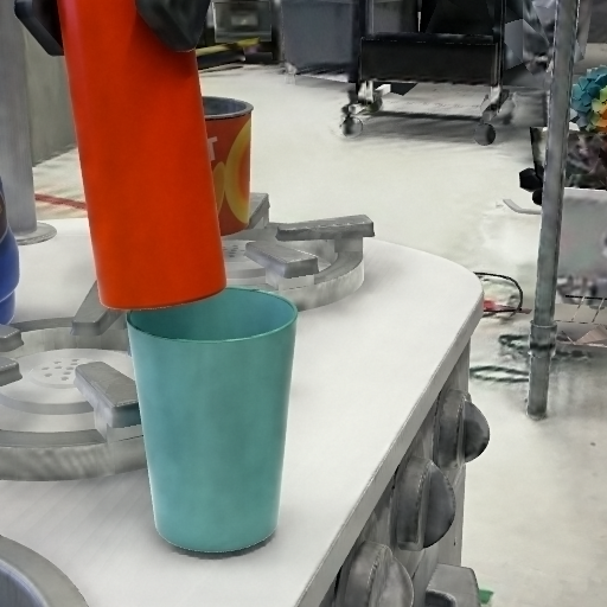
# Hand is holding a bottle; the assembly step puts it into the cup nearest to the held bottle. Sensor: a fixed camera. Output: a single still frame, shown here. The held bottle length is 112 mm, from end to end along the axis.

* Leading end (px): [164, 295]
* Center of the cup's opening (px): [212, 312]
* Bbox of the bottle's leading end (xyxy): [100, 281, 227, 311]
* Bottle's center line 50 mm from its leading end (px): [138, 112]
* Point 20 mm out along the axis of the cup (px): [211, 244]
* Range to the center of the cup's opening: 34.4 cm
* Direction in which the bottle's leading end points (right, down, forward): [0.11, 0.97, 0.21]
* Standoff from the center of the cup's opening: 8 mm
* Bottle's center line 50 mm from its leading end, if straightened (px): [157, 114]
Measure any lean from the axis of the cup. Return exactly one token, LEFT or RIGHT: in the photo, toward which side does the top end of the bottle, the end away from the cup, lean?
LEFT
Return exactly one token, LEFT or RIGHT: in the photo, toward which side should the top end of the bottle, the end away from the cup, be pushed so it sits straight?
RIGHT
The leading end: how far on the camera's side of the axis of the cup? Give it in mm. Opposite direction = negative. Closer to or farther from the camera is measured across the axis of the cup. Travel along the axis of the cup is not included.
8
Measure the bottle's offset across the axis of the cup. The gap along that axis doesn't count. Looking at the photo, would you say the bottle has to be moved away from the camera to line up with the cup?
Yes
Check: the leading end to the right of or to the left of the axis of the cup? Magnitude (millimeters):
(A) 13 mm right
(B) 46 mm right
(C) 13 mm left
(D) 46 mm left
C
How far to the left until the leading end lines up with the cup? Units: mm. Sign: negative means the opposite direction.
-13
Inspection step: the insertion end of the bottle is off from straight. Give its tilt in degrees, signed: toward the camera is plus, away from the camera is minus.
7°
